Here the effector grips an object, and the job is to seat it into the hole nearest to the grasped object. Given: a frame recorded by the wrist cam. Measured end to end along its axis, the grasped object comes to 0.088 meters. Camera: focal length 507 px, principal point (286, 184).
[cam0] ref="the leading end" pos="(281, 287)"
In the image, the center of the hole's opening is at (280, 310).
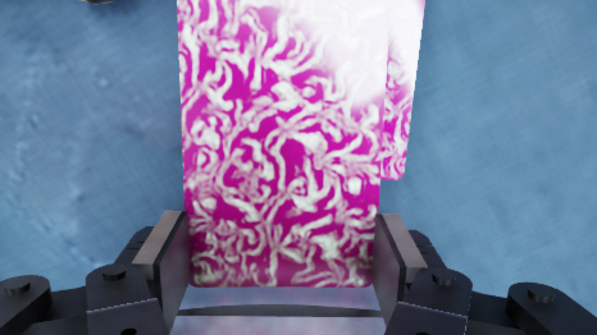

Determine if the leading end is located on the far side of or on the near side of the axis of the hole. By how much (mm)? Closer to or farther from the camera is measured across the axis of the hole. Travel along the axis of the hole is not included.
4.4 mm to the far side
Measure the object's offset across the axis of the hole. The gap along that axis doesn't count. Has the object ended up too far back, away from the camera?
Yes
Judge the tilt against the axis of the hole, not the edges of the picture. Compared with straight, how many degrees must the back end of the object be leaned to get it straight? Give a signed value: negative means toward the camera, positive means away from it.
-6°
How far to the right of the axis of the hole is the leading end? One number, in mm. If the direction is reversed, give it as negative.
0.2
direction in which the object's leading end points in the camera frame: [-0.01, 0.97, 0.24]
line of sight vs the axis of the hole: 57°
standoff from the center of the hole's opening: 5.4 mm
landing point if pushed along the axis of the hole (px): (280, 302)
